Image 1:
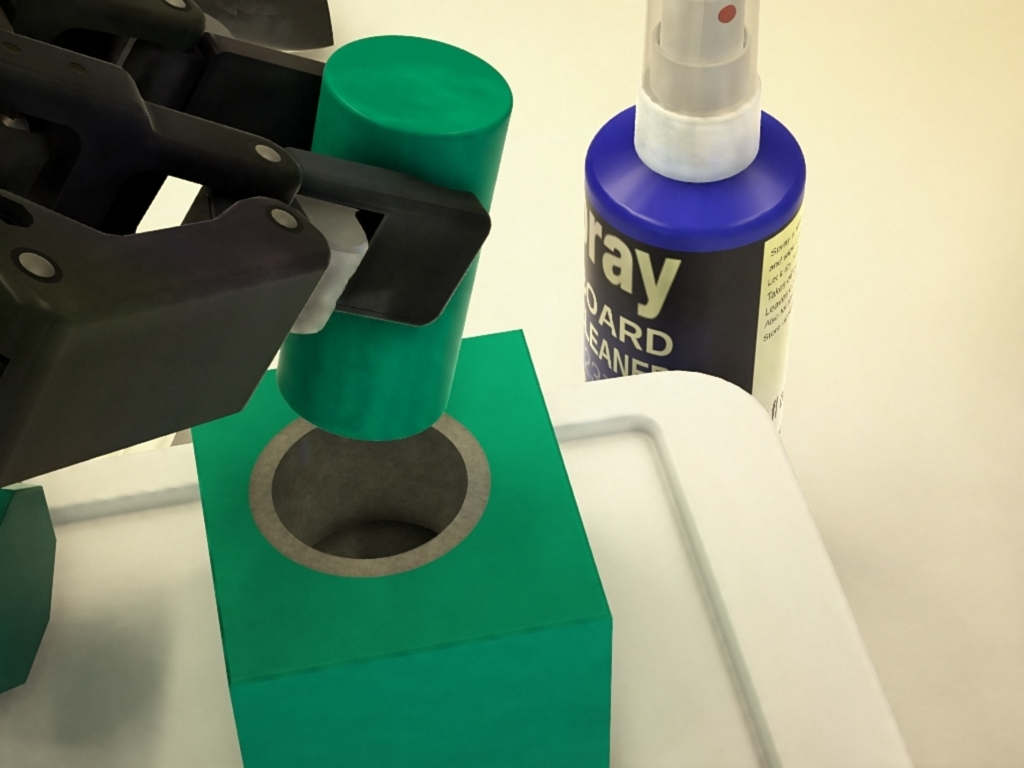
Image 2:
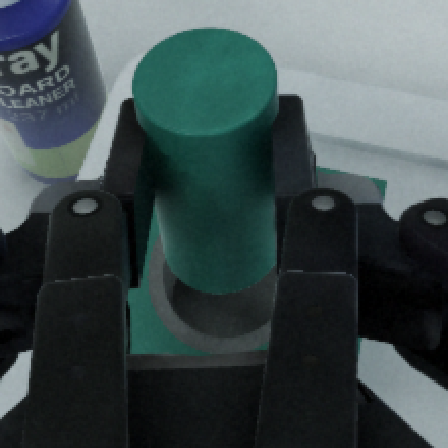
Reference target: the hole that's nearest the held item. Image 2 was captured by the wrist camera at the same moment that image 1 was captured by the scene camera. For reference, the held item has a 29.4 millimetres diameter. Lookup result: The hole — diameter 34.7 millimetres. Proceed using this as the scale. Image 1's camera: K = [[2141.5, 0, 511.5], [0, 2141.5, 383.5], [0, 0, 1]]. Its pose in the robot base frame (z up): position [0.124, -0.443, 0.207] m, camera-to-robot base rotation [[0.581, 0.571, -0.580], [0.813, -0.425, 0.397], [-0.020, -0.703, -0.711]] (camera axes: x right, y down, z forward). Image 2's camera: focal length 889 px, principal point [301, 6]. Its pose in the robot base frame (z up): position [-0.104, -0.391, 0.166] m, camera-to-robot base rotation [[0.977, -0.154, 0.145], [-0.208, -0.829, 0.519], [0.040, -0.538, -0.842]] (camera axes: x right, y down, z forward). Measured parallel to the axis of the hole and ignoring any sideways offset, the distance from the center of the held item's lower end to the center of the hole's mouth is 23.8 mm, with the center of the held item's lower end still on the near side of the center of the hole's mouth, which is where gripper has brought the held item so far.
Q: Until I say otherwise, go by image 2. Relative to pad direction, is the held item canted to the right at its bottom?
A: yes
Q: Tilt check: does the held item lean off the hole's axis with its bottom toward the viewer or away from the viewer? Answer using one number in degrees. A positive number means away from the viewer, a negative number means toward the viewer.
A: -14
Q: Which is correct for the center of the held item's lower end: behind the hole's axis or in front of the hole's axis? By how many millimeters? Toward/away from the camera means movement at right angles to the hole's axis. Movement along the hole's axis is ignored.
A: 0.6 mm behind
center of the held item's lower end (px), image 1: [362, 387]
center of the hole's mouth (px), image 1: [369, 483]
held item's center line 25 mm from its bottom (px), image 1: [385, 267]
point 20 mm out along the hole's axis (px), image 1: [361, 405]
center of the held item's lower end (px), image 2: [223, 240]
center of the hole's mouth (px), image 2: [227, 270]
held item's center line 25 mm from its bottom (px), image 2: [216, 180]
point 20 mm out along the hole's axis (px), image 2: [225, 247]
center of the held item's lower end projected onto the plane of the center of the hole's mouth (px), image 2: [226, 268]
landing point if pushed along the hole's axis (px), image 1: [371, 481]
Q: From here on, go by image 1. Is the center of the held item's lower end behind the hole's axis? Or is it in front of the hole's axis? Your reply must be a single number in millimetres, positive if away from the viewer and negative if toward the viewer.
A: 0.5
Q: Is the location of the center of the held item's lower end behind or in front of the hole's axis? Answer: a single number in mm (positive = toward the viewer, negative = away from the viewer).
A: -0.5
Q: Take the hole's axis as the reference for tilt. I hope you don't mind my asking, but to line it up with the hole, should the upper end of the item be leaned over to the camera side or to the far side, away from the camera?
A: Camera side
